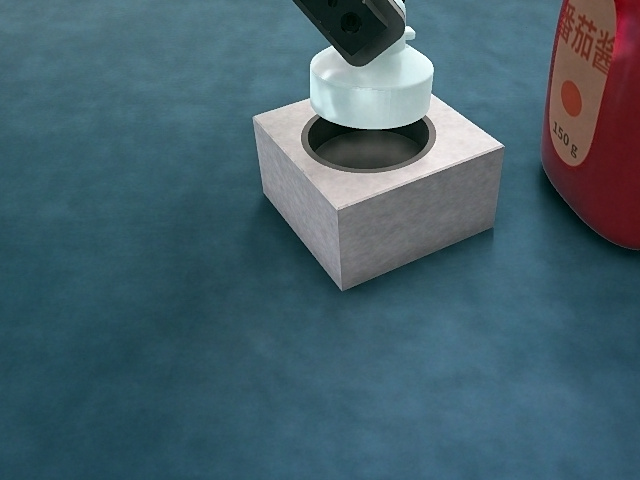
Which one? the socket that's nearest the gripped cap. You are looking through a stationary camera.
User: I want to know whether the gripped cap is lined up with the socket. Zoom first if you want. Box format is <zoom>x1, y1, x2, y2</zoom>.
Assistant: <zoom>260, 10, 510, 260</zoom>
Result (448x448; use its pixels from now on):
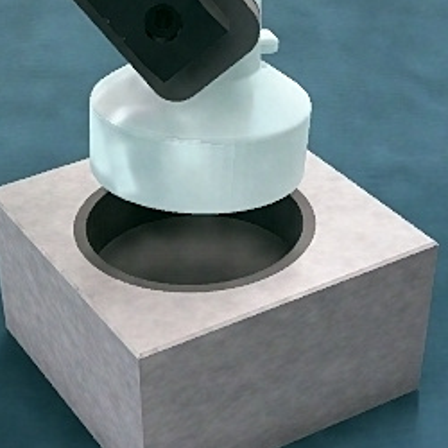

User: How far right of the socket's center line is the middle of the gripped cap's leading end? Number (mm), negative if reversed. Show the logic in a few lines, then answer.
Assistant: Lower end at (196, 166), socket at (193, 221)
Gap along the axis ≈ 11.2 mm
Pushed straight in, it lands at (197, 215)
Its miss has a component of 3.7 px right
Scale that way ≈ 4.97 px/mm
Offset = 3.7 / 4.97 = 0.7 mm
Final answer: 0.7

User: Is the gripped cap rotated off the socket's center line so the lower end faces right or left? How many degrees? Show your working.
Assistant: Lower end at (196, 166)
10 mm back along its center line: (199, 118)
If it were straight, that would be at (195, 120)
The difference has a component of 3.5 px right
At about 5.24 px/mm, that's 3.5 / 5.24 = 0.7 mm
Its tail end leans asin(0.7 / 10) = 4° that way, so its lower end points left
Final answer: left, 4°

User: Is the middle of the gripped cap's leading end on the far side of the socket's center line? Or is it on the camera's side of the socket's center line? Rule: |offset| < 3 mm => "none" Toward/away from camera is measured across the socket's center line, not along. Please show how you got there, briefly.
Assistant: Lower end at (196, 166), socket at (193, 221)
Gap along the axis ≈ 11.2 mm
Pushed straight in, it lands at (197, 215)
Its miss has a component of 5.9 px away from the camera
Scale that way ≈ 2.69 px/mm
Offset = 5.9 / 2.69 = 2.2 mm
Final answer: none

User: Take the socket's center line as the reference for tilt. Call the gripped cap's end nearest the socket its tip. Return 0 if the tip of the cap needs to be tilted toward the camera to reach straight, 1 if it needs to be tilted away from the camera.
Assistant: 1

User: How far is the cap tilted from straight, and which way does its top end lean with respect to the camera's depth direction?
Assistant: 6 degrees, top end away from the camera

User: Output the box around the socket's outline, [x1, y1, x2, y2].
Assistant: [85, 166, 302, 284]

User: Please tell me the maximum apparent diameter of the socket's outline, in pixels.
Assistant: 217 px

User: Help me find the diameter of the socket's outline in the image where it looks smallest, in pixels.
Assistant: 118 px

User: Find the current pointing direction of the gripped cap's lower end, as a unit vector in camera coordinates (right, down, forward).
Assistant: [-0.01, 0.81, 0.58]

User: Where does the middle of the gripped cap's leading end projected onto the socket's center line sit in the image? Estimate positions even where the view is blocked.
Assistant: (192, 172)
